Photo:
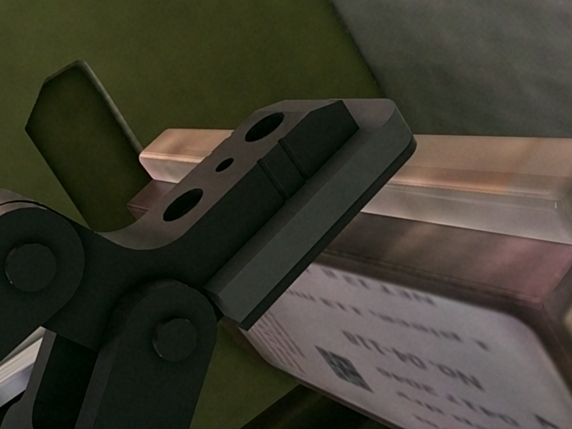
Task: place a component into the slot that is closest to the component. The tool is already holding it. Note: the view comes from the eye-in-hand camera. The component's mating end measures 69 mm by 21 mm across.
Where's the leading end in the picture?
[218, 257]
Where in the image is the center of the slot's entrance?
[122, 197]
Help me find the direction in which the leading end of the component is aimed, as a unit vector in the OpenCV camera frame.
[-0.51, -0.06, 0.86]
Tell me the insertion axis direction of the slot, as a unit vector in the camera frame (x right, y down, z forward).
[-0.26, -0.04, 0.96]
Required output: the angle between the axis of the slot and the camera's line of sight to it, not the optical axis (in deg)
8
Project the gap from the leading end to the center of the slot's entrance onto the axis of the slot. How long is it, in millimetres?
Unclear when looking along the axis: probably 5 to 26 mm. A side view would settle it.
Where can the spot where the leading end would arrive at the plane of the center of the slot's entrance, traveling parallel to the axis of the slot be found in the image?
[210, 252]
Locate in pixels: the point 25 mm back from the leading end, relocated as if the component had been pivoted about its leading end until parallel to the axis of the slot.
[246, 272]
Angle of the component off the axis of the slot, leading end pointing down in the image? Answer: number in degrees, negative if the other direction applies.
-1
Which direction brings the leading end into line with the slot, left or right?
Left
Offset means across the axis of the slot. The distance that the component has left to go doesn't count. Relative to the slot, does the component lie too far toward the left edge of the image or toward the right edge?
It lies too far toward the right edge.
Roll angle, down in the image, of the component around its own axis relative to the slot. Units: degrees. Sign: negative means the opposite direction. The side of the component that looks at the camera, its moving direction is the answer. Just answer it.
8
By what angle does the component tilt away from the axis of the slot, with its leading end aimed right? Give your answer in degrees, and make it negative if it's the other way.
-16
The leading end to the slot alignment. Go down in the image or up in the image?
Up
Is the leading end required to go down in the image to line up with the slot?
No
